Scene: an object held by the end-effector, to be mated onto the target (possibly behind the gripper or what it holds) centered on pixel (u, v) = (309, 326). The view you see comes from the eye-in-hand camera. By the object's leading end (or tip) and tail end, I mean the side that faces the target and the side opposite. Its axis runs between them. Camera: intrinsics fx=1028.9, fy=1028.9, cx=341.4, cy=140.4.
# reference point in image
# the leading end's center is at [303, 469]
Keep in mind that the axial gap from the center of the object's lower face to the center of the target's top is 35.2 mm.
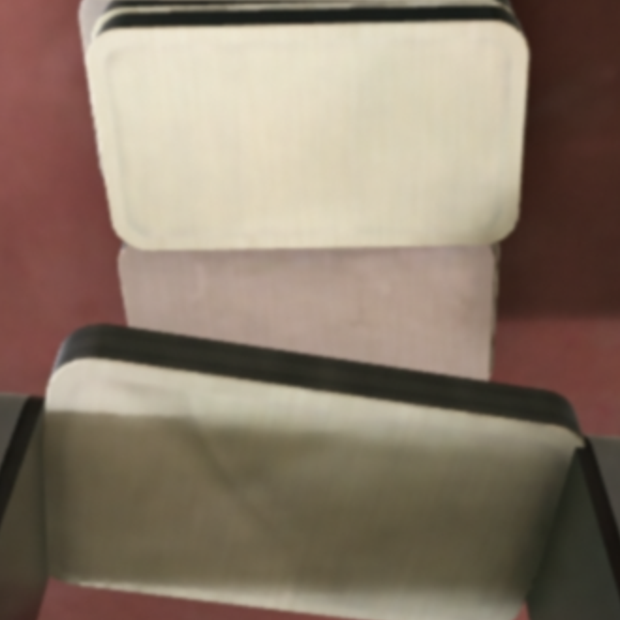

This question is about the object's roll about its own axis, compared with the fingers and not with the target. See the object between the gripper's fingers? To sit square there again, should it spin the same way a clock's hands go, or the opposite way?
It should spin the opposite way to a clock's hands, by 6°.
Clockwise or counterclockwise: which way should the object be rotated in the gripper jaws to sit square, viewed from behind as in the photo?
Counterclockwise
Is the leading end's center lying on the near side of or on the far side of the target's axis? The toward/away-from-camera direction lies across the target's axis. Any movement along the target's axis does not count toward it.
near side
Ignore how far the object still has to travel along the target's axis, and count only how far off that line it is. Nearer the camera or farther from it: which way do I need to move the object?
Farther from it.
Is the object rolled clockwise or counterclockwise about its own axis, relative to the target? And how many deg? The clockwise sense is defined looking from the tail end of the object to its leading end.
clockwise, 14 degrees
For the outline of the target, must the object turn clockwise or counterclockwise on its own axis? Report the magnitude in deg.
counterclockwise, 14 degrees
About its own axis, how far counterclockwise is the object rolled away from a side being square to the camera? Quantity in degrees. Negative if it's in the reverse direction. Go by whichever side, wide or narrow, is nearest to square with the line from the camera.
-10
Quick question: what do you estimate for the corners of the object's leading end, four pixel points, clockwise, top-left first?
[63, 315], [588, 394], [502, 596], [41, 538]
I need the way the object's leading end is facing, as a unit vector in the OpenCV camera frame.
[-0.01, -0.49, 0.87]
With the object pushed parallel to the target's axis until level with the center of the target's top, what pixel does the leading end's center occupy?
[315, 255]
